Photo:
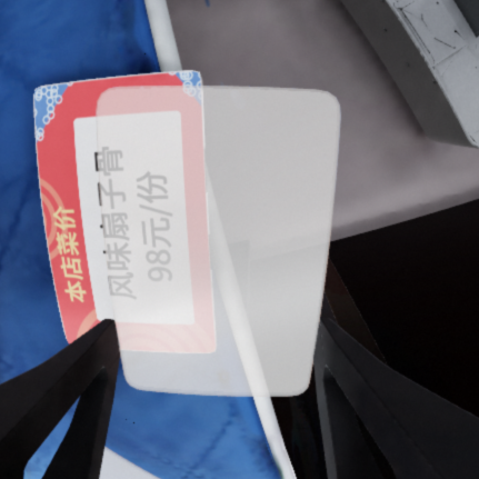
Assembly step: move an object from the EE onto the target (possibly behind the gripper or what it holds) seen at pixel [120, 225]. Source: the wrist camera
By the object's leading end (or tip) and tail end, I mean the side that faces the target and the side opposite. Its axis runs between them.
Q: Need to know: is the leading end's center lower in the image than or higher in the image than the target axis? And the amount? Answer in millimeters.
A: 8.2 mm lower
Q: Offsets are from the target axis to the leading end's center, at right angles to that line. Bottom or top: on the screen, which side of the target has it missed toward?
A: bottom
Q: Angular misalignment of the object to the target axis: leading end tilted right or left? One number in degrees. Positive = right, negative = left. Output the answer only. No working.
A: -2
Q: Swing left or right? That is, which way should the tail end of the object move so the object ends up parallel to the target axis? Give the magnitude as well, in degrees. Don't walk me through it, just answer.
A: 2 degrees left
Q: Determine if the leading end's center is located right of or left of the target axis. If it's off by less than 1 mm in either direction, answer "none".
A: right
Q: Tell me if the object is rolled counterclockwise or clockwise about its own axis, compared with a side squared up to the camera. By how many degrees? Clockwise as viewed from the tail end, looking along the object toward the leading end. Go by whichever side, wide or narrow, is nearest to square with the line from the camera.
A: 7 degrees counterclockwise
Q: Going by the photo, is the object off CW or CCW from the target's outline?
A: It's off 4° CW.
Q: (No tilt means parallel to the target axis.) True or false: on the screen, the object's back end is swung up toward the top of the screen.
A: False
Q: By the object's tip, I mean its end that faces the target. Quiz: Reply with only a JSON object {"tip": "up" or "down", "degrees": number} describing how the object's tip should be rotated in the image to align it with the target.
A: {"tip": "down", "degrees": 6}
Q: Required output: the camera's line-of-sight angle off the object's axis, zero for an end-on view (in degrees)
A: 28
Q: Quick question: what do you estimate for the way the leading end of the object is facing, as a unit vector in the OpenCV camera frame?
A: [0.00, -0.26, 0.96]
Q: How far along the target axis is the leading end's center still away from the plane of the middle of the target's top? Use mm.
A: 11.0 mm
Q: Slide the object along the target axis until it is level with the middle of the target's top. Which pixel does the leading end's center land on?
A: [218, 254]
